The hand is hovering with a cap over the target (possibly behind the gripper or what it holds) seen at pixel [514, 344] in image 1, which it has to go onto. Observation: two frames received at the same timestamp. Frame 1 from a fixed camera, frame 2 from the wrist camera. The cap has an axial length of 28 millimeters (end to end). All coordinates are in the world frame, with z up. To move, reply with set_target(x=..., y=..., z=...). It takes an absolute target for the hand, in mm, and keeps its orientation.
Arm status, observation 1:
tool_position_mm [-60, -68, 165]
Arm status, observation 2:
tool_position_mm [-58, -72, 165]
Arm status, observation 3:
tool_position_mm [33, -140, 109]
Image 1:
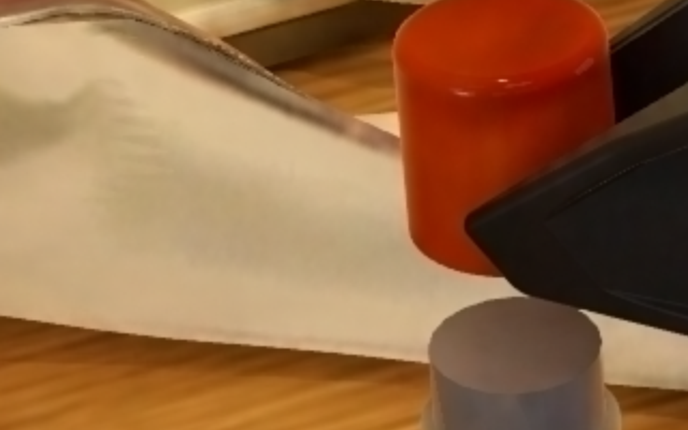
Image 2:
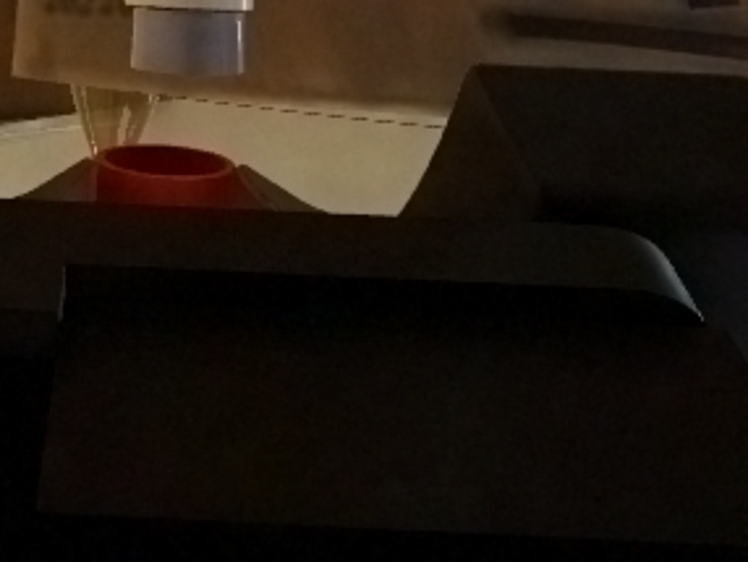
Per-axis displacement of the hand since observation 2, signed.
[91, -68, -56]
